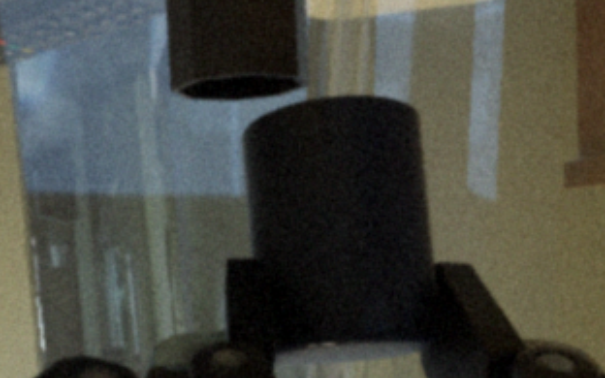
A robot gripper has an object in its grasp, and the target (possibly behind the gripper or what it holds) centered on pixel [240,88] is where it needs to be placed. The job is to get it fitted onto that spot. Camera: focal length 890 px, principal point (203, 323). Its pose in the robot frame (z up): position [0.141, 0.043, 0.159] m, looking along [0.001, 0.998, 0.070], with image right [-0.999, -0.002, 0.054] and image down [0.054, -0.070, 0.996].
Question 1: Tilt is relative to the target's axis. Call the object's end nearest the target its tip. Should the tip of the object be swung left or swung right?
It should be swung right.

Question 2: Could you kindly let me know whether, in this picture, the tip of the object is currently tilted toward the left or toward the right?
The tip is tilted toward the left.

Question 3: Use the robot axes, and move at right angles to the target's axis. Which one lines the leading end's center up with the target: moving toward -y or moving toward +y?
+y

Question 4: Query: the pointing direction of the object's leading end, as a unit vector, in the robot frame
[0.01, 0.22, -0.97]

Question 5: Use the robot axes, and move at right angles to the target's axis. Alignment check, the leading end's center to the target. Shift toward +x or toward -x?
+x

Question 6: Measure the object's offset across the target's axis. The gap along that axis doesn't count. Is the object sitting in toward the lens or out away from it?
in

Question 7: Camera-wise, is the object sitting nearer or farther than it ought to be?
nearer

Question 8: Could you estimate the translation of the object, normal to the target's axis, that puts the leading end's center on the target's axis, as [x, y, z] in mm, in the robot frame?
[16.4, 12.4, 0.0]

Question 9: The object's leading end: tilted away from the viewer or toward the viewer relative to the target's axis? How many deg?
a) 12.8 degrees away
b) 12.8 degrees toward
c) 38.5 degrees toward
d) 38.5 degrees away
a

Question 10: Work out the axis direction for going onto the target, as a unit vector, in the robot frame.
[0.00, 0.00, -1.00]

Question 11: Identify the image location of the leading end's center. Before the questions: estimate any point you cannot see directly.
(329, 131)

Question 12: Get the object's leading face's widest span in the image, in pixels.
179

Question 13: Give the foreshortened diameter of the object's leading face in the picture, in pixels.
63

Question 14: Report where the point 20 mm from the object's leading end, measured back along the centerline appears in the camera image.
(338, 230)

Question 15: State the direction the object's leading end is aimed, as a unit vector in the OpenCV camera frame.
[-0.06, -0.99, 0.16]

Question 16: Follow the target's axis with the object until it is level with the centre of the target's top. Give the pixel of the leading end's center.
(327, 71)

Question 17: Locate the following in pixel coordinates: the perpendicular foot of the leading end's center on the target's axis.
(243, 144)

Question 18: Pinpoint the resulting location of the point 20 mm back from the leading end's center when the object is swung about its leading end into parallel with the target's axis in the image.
(334, 233)
